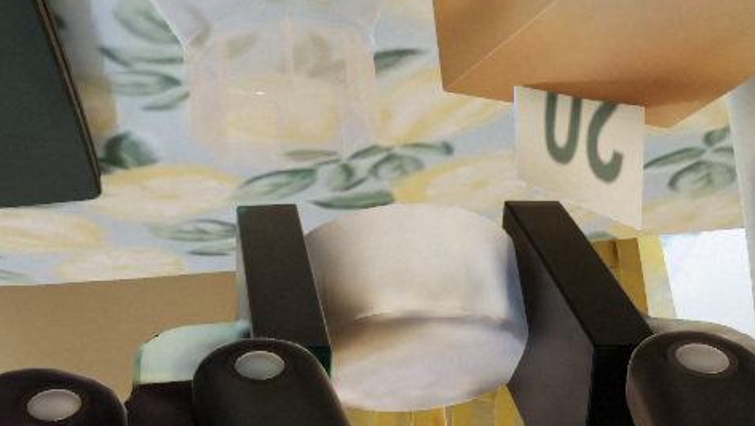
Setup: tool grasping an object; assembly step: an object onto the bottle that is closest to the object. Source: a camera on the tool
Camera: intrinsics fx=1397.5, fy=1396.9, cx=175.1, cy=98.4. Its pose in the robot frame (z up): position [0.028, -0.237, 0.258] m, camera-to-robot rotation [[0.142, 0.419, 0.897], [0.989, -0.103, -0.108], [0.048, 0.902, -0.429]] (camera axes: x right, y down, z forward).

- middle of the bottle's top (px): (286, 133)
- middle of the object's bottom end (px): (398, 259)
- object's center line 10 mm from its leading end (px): (407, 334)
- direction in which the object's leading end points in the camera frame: [-0.01, -0.81, 0.58]
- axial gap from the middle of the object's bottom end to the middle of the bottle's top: 15 mm
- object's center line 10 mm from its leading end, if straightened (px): (407, 340)
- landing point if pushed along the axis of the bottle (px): (384, 145)
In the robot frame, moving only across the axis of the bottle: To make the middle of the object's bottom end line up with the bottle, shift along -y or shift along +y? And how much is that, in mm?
-y, 12 mm
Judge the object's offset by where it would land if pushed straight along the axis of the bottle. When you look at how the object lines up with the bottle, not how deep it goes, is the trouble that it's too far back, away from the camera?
Yes
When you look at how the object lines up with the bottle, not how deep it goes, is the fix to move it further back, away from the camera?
No
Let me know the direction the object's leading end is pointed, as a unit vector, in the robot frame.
[0.18, 0.01, -0.98]
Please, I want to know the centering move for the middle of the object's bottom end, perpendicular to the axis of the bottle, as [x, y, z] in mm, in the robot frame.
[-6.7, -11.8, 0.0]
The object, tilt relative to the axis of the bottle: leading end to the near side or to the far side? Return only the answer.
far side
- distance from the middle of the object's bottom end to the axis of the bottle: 14 mm
